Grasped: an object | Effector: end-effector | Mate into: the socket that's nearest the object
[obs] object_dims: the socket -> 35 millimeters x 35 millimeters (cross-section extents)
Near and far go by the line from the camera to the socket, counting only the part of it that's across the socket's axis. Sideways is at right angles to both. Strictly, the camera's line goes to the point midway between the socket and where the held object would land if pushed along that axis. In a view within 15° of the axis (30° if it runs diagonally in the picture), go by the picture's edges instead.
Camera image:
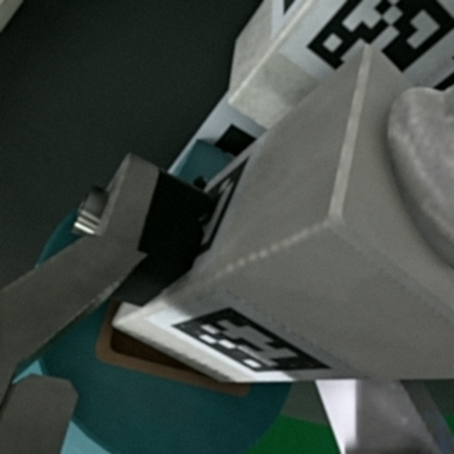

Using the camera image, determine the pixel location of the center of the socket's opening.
(190, 300)

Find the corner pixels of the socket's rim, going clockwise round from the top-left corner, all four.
(143, 222), (248, 266), (241, 386), (106, 350)

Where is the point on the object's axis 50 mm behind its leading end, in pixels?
(356, 229)

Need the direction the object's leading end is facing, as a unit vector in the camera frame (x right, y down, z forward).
[-0.53, 0.34, 0.78]

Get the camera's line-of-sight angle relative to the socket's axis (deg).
33.9 degrees

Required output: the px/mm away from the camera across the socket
3.2

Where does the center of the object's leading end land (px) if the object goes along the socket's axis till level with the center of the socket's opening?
(184, 303)

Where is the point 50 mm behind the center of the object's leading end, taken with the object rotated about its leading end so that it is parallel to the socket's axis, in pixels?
(349, 185)

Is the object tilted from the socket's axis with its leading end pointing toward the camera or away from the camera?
Away

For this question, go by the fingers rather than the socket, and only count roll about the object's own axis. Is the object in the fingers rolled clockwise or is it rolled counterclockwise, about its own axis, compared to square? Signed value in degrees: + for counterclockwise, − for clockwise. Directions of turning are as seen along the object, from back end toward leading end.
-10.7

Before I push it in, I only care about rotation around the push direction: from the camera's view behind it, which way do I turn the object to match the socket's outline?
Counterclockwise

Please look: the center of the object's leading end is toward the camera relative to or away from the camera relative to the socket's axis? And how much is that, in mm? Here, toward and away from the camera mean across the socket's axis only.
Toward, 2.2 mm

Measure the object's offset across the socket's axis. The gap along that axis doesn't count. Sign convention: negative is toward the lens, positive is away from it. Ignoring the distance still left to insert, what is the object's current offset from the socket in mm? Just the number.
-2.2

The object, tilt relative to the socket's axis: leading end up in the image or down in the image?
Up

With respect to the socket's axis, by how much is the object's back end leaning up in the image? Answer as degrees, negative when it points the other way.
-6.5

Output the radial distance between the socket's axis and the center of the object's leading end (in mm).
2.2 mm
